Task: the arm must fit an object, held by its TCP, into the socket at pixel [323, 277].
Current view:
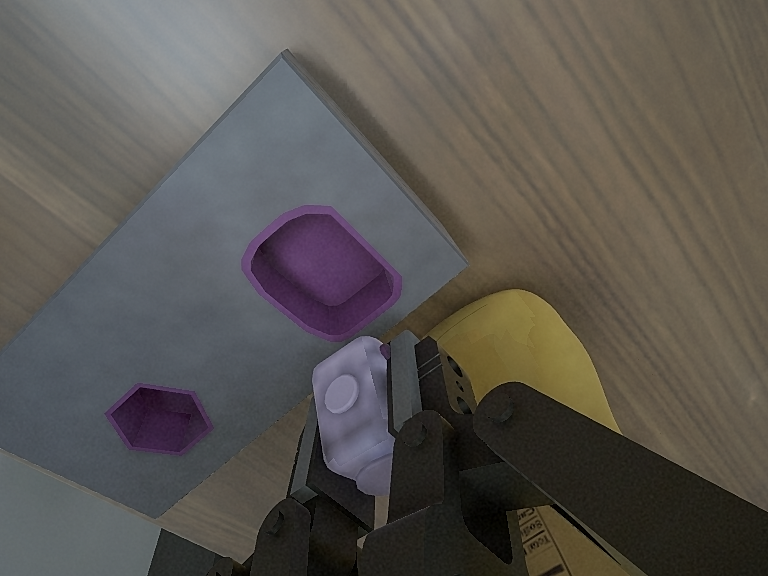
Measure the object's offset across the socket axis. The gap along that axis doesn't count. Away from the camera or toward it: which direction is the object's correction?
Toward the camera.
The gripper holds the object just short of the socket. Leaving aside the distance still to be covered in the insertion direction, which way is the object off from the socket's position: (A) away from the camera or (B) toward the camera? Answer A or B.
A
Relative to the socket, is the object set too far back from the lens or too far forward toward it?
Too far back from the lens, 25 mm.
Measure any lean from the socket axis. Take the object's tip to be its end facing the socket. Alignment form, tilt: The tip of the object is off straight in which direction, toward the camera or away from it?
The tip is off straight by 13.2° toward the camera.
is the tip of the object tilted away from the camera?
no
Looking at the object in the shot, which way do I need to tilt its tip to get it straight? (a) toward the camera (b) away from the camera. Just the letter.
b
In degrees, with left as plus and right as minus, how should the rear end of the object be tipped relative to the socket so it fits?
+3.4°
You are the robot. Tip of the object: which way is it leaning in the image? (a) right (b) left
b
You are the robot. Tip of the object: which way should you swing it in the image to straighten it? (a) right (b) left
a
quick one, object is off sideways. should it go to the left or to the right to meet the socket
to the left
